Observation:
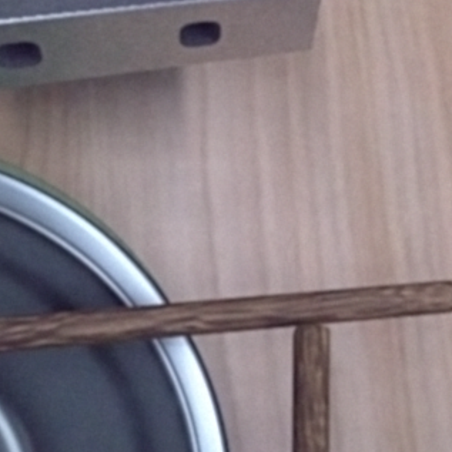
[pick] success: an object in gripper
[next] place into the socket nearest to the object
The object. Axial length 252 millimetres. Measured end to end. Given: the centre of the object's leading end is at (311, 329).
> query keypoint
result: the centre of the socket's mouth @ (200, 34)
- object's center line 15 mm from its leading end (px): (310, 403)
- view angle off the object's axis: 72°
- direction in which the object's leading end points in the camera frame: [-0.03, -0.89, 0.45]
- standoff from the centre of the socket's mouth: 68.9 mm
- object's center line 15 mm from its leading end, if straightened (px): (328, 400)
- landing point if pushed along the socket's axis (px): (243, 51)

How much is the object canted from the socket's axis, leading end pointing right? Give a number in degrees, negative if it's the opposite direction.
14

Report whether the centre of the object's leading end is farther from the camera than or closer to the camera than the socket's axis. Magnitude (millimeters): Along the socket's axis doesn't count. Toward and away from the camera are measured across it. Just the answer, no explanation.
9.9 mm farther
